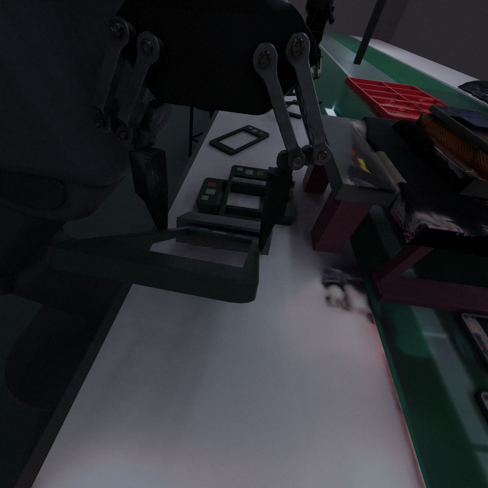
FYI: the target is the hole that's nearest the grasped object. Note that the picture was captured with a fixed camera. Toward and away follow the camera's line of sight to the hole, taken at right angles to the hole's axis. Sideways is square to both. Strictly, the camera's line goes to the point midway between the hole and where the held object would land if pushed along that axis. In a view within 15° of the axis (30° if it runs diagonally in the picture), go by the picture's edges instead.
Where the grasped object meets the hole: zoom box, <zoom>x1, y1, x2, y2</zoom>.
<zoom>90, 200, 350, 460</zoom>
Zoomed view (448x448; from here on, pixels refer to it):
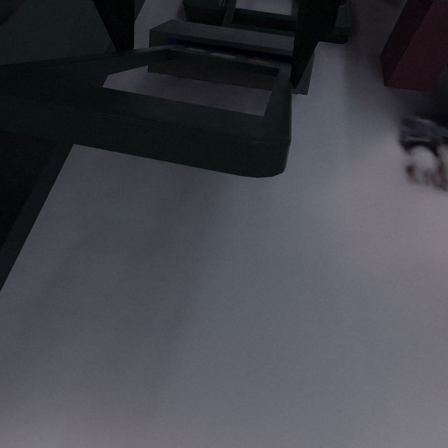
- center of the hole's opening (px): [234, 54]
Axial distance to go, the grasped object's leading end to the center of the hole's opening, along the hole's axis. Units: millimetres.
Can't tell exactly at this size: probably 0 to 12 mm. A closer look would settle it.
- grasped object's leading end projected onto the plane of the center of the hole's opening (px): [234, 57]
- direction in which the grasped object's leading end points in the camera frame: [0.08, -0.13, 0.99]
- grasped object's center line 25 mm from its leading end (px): [225, 62]
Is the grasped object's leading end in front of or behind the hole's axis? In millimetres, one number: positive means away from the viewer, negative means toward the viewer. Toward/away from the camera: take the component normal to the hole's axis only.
1.8
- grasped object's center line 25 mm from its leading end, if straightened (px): [227, 69]
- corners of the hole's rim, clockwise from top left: [176, 39], [293, 56], [291, 68], [175, 51]
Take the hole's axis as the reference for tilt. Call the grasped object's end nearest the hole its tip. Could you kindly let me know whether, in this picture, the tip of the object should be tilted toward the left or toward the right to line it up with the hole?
The tip should be tilted toward the left.
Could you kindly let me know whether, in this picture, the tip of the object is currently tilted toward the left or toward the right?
The tip is tilted toward the right.
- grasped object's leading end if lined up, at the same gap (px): [233, 56]
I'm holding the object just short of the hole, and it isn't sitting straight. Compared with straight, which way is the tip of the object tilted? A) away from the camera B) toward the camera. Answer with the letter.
A
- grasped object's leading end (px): [233, 59]
